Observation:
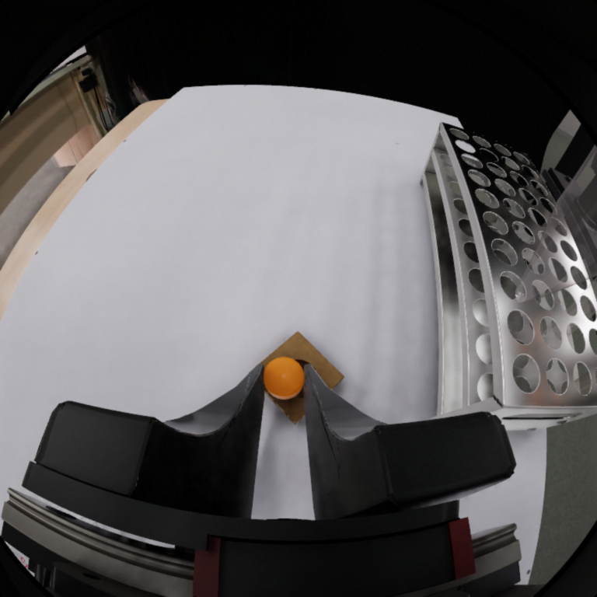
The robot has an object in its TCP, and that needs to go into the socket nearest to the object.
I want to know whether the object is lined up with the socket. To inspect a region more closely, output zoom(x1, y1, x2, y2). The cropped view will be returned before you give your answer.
zoom(230, 320, 340, 430)
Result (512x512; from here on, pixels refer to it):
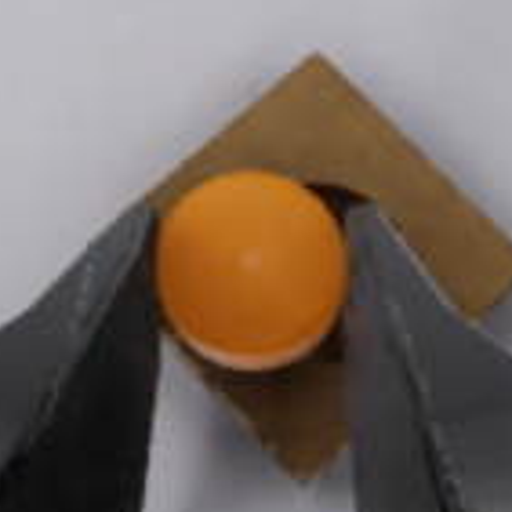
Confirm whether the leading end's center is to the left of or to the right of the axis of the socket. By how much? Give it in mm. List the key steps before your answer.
Leading end at [252, 281], socket at [316, 272]
Gap along the axis ≈ 8.1 mm
Pushed straight in, it lands at [253, 295]
Its miss has a component of 62.4 px to the left
Scale that way ≈ 8.28 px/mm
Offset = 62.4 / 8.28 = 7.5 mm
Final answer: 7.5 mm left
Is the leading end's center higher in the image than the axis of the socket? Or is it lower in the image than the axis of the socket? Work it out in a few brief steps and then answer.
Leading end at [252, 281], socket at [316, 272]
Gap along the axis ≈ 8.1 mm
Pushed straight in, it lands at [253, 295]
Its miss has a component of 24.2 px toward the bottom of the picture
Scale that way ≈ 7.96 px/mm
Offset = 24.2 / 7.96 = 3.0 mm
Final answer: Lower
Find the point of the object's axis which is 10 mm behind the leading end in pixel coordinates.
[249, 261]
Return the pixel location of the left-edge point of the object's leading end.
[161, 279]
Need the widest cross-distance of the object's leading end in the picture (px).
183
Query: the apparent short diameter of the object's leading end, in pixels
175
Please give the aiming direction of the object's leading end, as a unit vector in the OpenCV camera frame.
[-0.01, 0.47, 0.88]
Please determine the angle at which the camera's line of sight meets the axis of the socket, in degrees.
13
